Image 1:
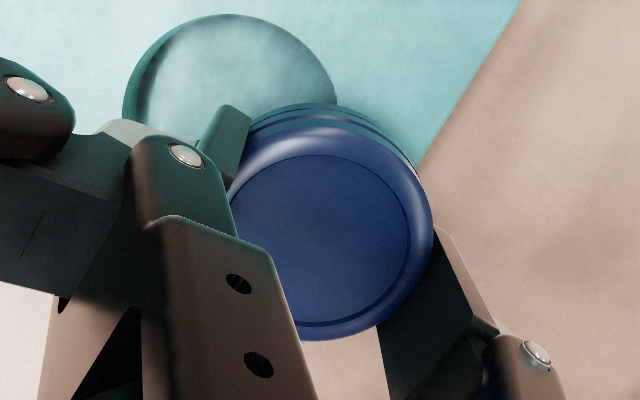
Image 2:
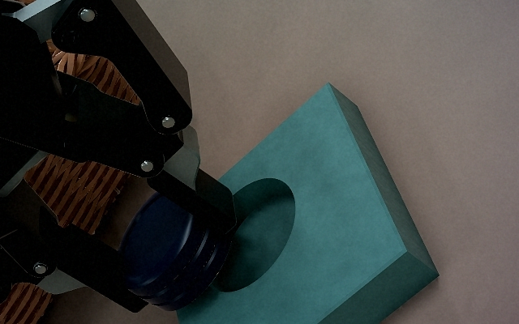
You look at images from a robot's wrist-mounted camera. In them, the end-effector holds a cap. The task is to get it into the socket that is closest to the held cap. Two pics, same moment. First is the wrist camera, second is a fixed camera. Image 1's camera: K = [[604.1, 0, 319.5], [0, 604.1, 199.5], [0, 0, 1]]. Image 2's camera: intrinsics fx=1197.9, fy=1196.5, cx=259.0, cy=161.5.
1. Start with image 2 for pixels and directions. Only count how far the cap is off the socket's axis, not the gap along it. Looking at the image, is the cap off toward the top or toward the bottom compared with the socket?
It's off toward the bottom of the image.
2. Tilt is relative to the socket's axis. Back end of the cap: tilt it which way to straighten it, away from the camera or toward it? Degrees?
Toward the camera, 5°
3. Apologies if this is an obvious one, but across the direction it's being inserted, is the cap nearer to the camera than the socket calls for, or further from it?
further
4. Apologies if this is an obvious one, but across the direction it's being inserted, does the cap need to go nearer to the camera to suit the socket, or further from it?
nearer
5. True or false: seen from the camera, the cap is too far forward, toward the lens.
False
